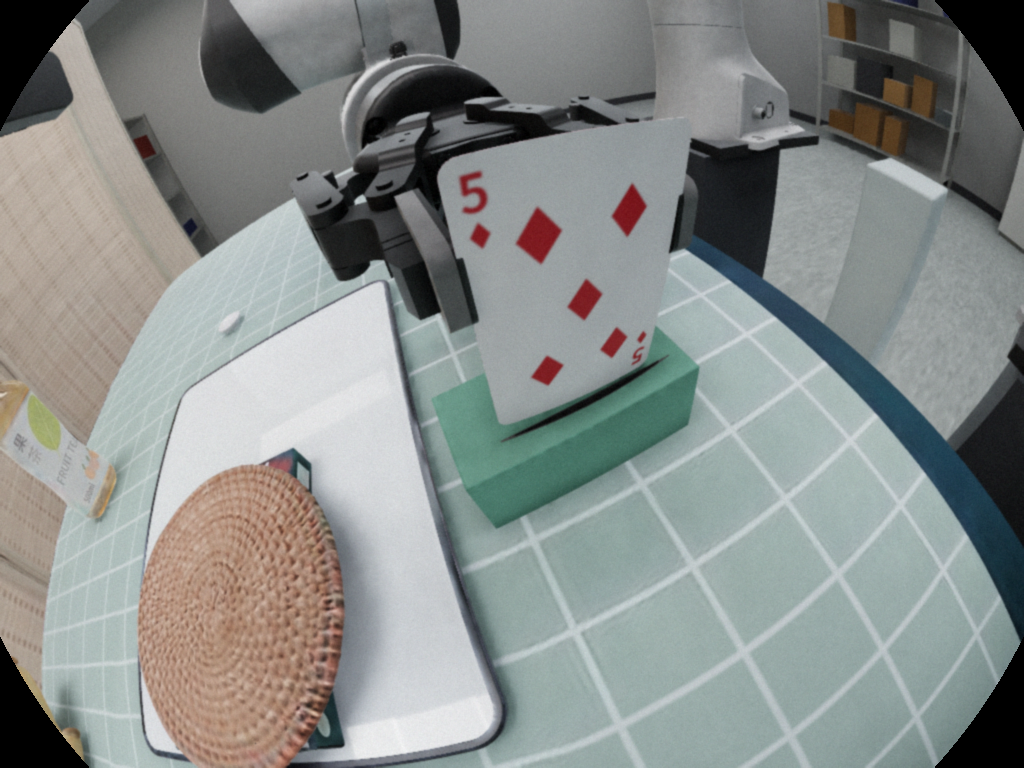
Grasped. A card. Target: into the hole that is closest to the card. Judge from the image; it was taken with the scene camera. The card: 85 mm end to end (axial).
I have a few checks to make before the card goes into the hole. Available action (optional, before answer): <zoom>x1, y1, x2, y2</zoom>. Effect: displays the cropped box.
<zoom>270, 40, 760, 530</zoom>
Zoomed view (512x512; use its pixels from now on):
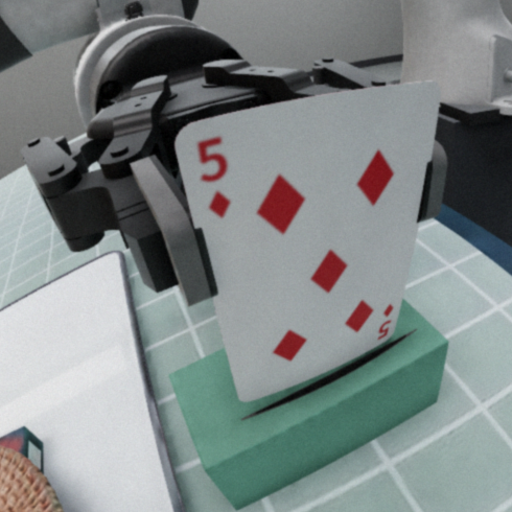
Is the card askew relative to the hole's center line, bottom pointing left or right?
left
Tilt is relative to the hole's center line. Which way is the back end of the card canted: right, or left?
It's canted right.
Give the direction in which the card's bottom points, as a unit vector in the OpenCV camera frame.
[0.10, 0.57, 0.81]
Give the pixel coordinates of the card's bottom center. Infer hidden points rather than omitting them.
(322, 370)
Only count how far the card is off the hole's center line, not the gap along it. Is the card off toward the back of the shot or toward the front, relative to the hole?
Toward the back
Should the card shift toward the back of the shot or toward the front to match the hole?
Toward the front
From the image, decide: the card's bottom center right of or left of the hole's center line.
left
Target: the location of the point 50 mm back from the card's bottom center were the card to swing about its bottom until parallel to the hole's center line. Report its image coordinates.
(297, 236)
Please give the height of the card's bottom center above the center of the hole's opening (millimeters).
2.2 mm
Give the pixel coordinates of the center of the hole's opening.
(337, 375)
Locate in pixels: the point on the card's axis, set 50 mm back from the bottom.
(328, 245)
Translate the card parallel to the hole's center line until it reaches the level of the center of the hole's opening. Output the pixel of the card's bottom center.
(323, 375)
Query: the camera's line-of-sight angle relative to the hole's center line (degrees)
37.6°
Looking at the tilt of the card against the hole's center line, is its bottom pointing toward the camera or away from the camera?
away
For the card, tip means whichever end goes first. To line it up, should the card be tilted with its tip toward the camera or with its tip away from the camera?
Tilt it 5.6° with its tip toward the camera.
